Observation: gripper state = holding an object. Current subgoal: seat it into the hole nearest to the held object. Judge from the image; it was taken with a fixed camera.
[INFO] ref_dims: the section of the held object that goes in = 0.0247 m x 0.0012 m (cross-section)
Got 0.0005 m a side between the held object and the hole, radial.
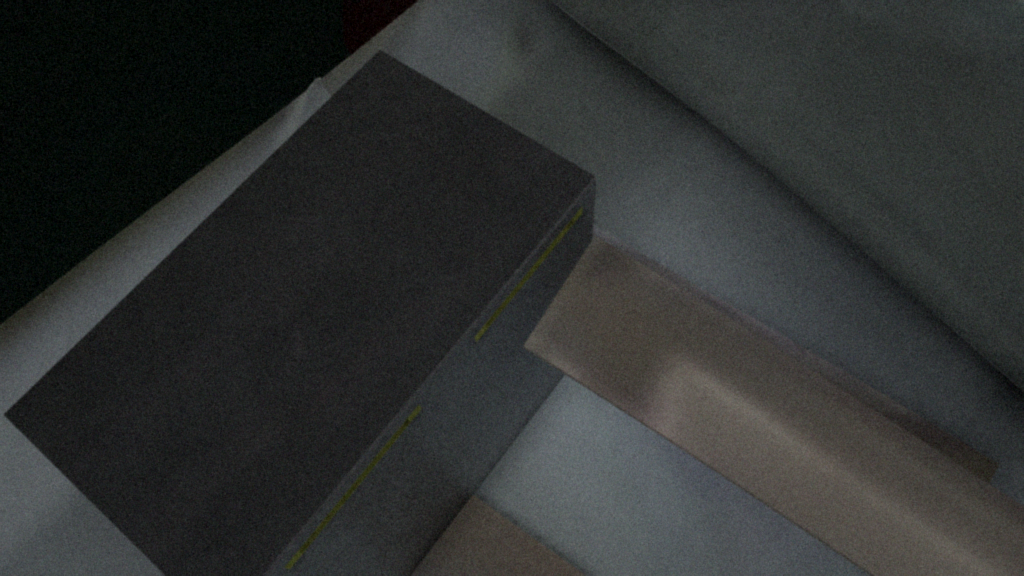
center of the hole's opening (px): x=530, y=272
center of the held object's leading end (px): x=557, y=288
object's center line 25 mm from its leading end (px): x=682, y=365
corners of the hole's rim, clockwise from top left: x=573, y=218, x=573, y=223, x=486, y=328, x=485, y=324
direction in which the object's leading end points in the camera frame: [-0.82, -0.52, 0.22]
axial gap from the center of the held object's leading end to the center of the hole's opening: 6 mm
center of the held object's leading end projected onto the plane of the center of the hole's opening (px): x=531, y=271
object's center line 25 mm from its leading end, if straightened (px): x=679, y=368
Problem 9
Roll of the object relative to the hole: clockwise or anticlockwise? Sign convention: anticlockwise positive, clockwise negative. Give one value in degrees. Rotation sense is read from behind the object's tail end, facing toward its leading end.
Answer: -2
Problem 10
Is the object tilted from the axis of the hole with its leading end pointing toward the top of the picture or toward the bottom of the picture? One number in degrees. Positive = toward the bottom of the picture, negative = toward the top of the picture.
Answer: 1
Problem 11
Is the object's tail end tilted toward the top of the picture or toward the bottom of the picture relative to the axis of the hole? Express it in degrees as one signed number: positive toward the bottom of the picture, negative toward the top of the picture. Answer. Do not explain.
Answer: -1
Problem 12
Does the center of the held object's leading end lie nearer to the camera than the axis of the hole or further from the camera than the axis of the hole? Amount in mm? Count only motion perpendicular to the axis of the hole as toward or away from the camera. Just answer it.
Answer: 0 mm
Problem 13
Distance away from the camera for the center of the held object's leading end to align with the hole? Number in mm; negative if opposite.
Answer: 0
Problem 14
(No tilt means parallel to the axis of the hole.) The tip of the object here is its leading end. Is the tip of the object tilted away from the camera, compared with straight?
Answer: No
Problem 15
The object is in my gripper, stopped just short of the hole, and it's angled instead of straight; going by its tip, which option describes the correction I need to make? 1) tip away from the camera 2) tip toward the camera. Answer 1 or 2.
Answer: 1
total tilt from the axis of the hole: 5°
